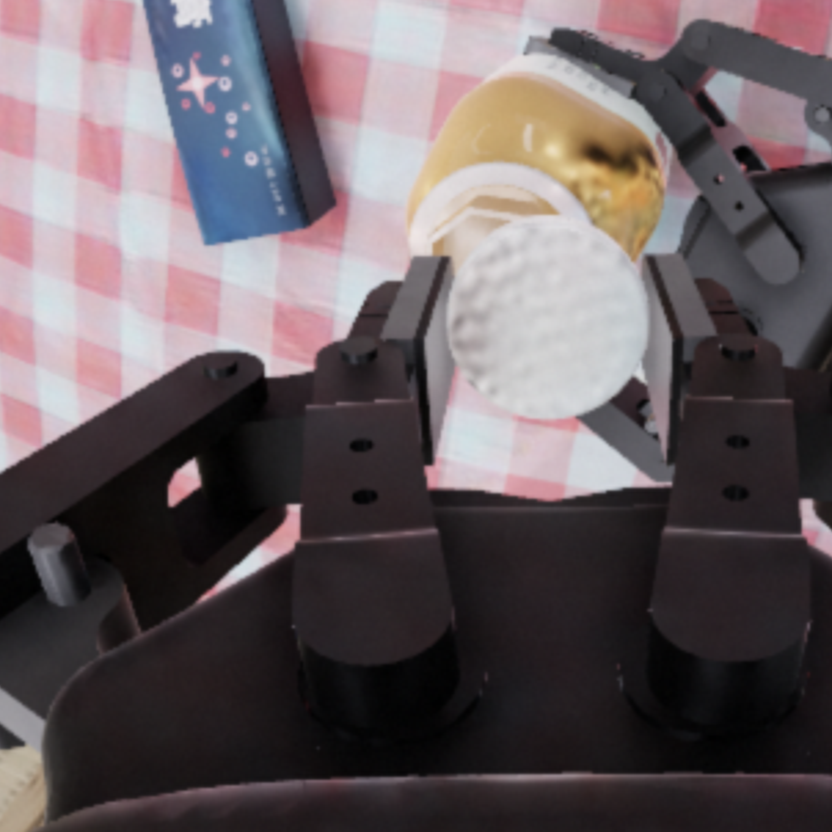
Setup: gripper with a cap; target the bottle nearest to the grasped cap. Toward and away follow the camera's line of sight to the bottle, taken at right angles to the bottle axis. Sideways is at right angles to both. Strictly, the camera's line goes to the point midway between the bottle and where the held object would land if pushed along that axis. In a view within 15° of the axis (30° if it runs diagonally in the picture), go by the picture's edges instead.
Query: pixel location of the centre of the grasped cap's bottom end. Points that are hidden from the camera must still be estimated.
(547, 310)
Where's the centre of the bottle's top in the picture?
(490, 276)
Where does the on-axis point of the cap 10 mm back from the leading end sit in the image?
(548, 320)
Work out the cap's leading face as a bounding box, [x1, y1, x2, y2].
[451, 214, 643, 401]
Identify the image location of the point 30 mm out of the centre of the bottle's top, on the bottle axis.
(453, 338)
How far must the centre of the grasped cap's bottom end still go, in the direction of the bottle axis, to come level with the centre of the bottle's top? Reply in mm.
14 mm
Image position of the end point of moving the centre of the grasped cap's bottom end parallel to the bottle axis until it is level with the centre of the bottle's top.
(558, 282)
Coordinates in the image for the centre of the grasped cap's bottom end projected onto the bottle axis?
(474, 303)
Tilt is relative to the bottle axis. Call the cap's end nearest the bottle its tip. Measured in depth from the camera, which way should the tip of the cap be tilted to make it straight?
Toward the camera
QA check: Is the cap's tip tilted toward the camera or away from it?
The tip is tilted 16° away from the camera.
